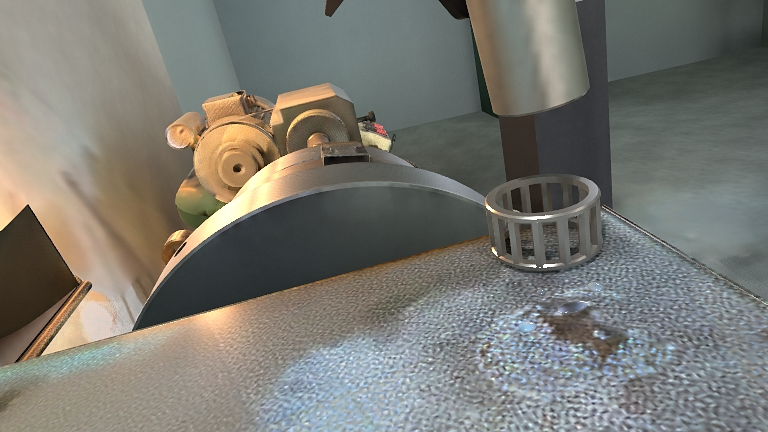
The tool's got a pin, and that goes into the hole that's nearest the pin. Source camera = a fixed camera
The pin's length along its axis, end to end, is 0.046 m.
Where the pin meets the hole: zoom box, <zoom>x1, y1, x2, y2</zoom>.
<zoom>360, 0, 700, 340</zoom>
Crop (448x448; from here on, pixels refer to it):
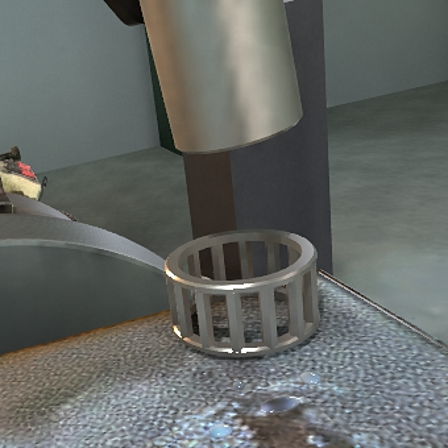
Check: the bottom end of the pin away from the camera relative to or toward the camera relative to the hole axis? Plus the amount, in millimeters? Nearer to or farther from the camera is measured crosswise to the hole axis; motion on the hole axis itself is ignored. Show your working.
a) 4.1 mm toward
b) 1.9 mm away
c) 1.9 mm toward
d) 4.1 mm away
Lower end at (237, 132), hole at (237, 255)
Gap along the axis ≈ 20.3 mm
Pushed straight in, it lands at (248, 249)
Its miss has a component of 4.2 px away from the camera
Scale that way ≈ 2.24 px/mm
Offset = 4.2 / 2.24 = 1.9 mm
Answer: b
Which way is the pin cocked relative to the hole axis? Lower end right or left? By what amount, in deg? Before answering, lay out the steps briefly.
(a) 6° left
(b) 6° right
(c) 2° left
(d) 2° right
Lower end at (237, 132)
10 mm back along its center line: (224, 70)
If it were straight, that would be at (231, 68)
The difference has a component of 7.5 px left
At about 6.83 px/mm, that's 7.5 / 6.83 = 1.1 mm
Its upper end leans asin(1.1 / 10) = 6° that way, so its lower end points right
Answer: b
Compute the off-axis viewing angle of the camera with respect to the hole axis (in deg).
67°
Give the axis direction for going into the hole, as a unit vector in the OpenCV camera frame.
[0.21, 0.90, 0.38]
